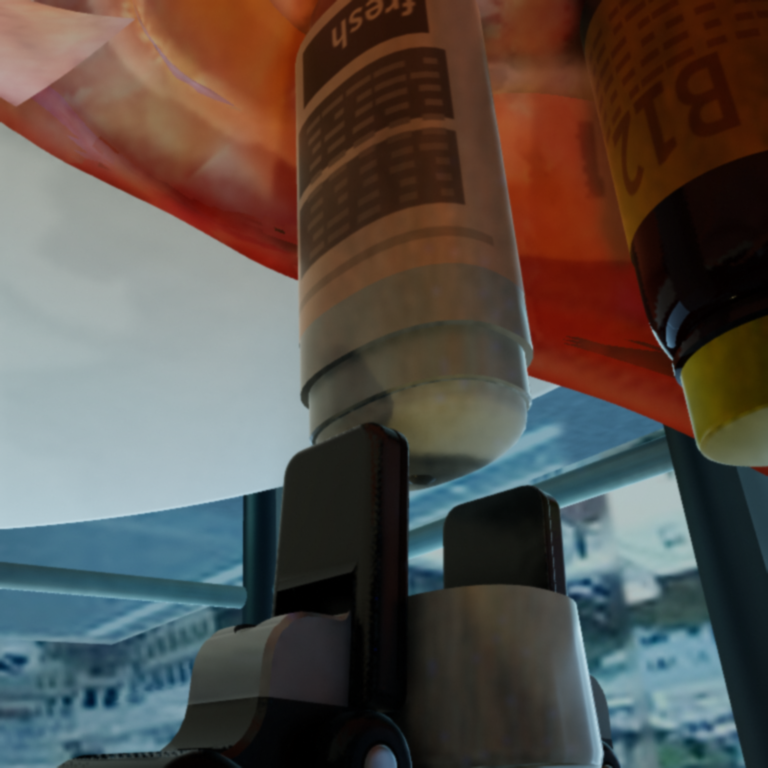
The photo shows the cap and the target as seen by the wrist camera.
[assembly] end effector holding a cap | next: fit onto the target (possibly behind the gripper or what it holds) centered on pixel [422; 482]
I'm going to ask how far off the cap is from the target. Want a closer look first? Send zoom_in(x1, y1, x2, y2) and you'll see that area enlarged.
zoom_in(190, 338, 620, 768)
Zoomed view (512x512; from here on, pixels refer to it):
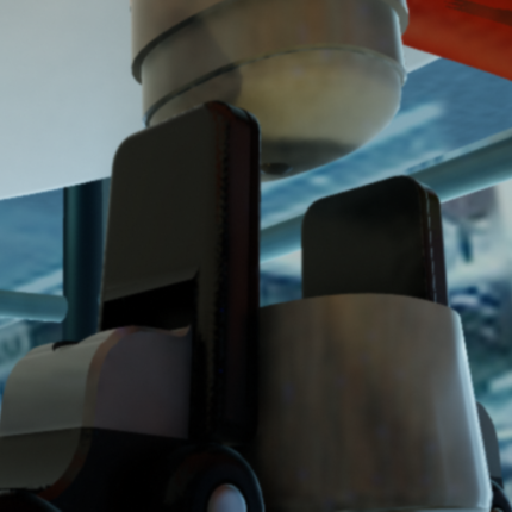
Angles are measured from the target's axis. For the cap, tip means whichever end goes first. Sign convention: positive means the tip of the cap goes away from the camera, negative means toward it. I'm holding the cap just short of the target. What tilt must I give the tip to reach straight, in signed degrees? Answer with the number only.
-5
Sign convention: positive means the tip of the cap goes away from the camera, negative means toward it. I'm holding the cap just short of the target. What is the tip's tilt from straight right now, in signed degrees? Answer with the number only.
5
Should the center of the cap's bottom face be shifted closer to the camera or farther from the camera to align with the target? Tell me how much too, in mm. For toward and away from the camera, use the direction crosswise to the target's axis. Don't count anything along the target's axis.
Farther, 3.7 mm
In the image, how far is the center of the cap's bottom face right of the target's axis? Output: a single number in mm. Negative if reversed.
-0.6
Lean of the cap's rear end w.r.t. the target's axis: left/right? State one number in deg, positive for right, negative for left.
0
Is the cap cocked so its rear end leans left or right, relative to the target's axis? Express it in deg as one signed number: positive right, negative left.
0
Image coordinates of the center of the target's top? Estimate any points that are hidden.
(276, 172)
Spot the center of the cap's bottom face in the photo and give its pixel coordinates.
(287, 344)
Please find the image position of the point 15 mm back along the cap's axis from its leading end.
(299, 475)
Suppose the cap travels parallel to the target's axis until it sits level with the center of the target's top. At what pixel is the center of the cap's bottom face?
(271, 163)
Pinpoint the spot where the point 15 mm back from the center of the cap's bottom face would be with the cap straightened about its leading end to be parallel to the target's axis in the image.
(299, 476)
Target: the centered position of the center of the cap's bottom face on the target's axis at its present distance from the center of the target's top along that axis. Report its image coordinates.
(292, 348)
